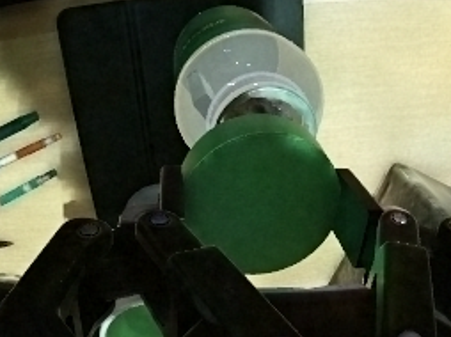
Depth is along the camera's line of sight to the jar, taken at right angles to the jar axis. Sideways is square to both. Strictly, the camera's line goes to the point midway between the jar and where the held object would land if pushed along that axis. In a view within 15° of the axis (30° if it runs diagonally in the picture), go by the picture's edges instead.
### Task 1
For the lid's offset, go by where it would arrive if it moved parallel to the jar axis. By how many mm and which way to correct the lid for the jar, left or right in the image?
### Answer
12.2 mm right
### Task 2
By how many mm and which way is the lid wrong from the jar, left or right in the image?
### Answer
12.2 mm left
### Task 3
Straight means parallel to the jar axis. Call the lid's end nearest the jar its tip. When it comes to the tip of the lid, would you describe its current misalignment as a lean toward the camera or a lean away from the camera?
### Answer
Away
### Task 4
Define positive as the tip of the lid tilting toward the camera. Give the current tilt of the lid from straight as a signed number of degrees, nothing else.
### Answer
-4
